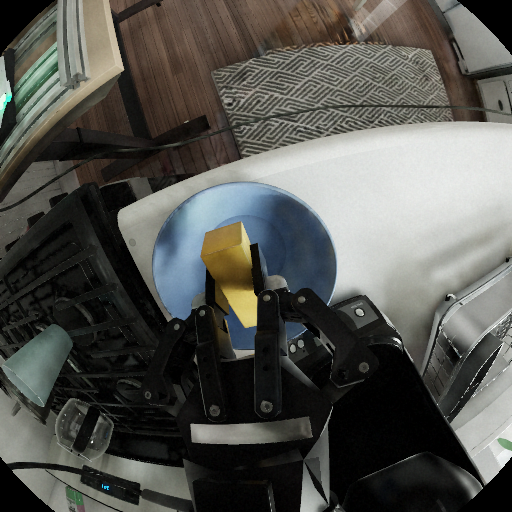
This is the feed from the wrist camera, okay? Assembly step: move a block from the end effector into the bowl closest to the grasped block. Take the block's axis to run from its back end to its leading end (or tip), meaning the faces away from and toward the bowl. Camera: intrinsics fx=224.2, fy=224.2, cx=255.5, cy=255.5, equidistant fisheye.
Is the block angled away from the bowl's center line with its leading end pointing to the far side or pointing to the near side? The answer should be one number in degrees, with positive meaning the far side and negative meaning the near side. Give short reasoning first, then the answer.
If it were straight, the block would be seen about 25° from end-on
It's seen about 41° from end-on
Its back end leans 41 - 25 = 16° to the far side, so its leading end points to the near side
Final answer: -16
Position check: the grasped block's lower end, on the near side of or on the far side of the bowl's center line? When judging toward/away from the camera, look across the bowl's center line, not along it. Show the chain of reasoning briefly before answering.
Leading end at (242, 268), bowl at (244, 282)
Gap along the axis ≈ 12.5 mm
Pushed straight in, it lands at (243, 262)
Its miss has a component of 20.0 px to the near side
Scale that way ≈ 1.05 px/mm
Offset = 20.0 / 1.05 = 19.0 mm
Final answer: near side
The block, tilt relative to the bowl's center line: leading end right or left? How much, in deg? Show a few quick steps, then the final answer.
Leading end at (242, 268)
20 mm back along its center line: (243, 286)
If it were straight, that would be at (241, 280)
The difference has a component of 2.0 px right
At about 1.41 px/mm, that's 2.0 / 1.41 = 1.4 mm
Its back end leans asin(1.4 / 20) = 4° that way, so its leading end points left
Final answer: left, 4°
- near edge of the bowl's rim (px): (251, 185)
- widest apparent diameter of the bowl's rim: 181 px
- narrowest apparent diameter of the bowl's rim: 162 px
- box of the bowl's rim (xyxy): [154, 185, 335, 348]
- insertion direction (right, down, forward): [-0.02, -0.38, 0.93]
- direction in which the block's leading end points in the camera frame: [-0.07, -0.62, 0.78]
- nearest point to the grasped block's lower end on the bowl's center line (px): (243, 289)
